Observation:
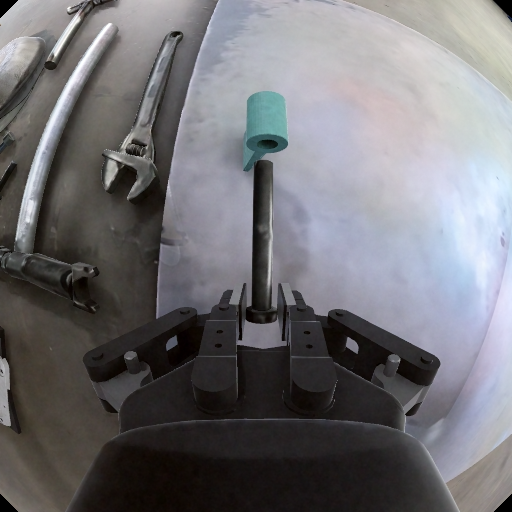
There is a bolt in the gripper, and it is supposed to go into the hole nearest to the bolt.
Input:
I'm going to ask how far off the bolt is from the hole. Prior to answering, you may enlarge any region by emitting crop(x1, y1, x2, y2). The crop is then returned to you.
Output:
crop(200, 120, 320, 240)
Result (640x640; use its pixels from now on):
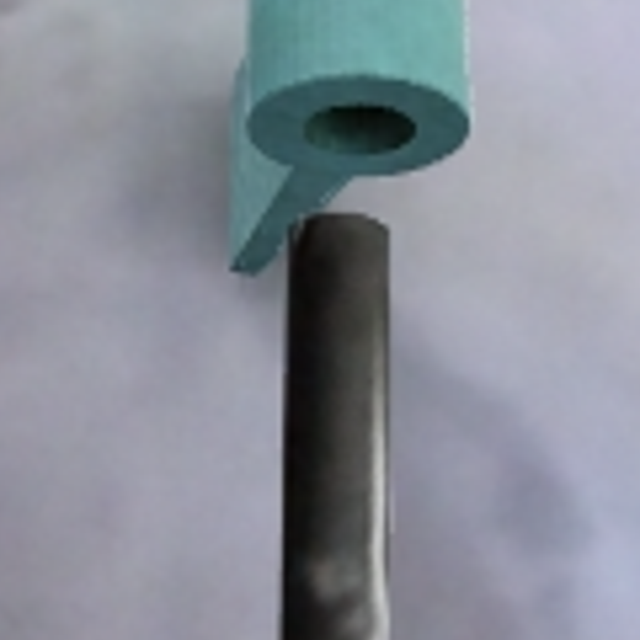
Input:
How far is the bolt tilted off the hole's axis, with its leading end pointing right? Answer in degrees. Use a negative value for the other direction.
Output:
1
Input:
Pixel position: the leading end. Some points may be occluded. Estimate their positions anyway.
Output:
[338, 228]
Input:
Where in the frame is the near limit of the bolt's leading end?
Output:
[337, 209]
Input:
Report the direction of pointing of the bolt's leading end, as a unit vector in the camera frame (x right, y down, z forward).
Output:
[0.01, -1.00, -0.03]
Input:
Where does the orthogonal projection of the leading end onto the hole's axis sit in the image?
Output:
[361, 234]
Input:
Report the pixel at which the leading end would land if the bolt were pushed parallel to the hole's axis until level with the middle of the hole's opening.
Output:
[337, 124]
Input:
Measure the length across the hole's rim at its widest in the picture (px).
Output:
114 px
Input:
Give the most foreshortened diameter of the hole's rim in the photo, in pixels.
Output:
51 px
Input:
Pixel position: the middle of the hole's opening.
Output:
[359, 130]
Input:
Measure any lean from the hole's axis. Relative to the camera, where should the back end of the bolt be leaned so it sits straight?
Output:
Toward the camera
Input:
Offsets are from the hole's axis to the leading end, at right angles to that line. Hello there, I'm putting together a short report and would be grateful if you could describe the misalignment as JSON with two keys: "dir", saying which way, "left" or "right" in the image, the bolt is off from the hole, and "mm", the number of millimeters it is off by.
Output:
{"dir": "left", "mm": 2.9}
